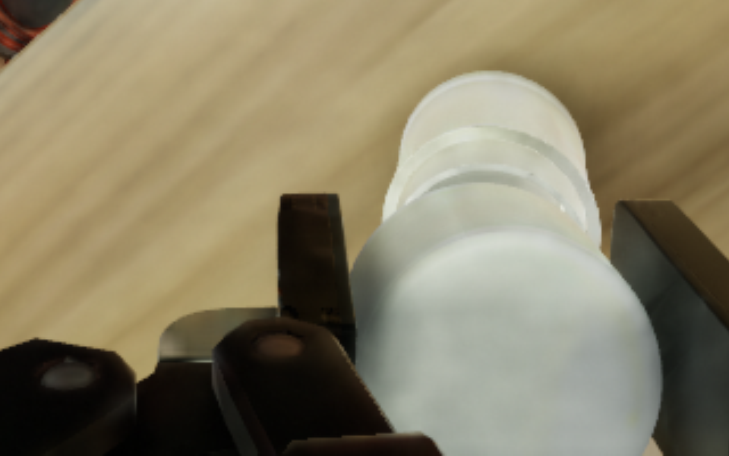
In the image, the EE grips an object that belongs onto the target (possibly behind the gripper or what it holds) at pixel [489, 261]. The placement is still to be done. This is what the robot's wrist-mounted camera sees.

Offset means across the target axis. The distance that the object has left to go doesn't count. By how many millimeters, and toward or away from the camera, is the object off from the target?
8 mm toward the camera.
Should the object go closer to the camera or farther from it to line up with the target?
Farther
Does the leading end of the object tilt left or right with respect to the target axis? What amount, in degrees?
11 degrees left
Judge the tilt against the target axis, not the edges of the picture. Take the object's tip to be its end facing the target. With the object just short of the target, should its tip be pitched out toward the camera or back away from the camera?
Out toward the camera
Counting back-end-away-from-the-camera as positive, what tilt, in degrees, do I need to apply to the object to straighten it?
5 degrees
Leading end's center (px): (478, 318)
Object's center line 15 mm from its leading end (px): (503, 367)
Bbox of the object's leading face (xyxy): [342, 182, 614, 451]
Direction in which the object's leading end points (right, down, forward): [0.01, -0.05, 1.00]
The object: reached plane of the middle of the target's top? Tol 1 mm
No
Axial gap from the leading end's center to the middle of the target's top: 37 mm
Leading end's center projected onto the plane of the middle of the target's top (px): (480, 205)
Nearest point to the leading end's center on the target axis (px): (489, 385)
